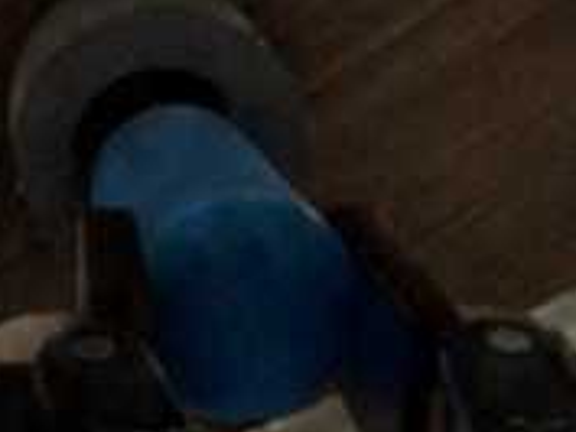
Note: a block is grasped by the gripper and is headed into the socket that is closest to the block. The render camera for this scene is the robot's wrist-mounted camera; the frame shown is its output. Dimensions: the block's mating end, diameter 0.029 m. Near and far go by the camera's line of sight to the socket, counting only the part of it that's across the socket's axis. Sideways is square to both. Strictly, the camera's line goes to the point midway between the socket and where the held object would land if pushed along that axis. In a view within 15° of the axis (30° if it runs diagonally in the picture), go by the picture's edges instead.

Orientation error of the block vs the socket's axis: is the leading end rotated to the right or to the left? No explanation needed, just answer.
left
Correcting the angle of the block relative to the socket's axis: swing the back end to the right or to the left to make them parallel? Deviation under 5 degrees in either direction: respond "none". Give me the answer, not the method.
none
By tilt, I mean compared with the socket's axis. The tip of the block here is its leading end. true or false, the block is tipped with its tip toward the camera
false
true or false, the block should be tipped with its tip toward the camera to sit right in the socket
true
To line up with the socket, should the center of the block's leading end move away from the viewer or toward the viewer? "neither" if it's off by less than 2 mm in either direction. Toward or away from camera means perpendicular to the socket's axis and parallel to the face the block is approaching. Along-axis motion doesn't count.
toward
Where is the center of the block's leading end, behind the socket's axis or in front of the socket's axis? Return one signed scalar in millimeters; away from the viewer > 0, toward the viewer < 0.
6
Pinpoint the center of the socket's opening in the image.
[159, 152]
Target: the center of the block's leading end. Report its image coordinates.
[174, 187]
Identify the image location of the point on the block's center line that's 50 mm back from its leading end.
[229, 285]
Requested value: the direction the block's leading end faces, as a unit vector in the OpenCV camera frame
[-0.03, -0.23, 0.97]
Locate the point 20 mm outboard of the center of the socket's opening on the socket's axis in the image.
[174, 194]
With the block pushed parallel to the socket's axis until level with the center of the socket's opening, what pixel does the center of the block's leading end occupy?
[173, 184]
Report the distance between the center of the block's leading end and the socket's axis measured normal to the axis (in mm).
6 mm
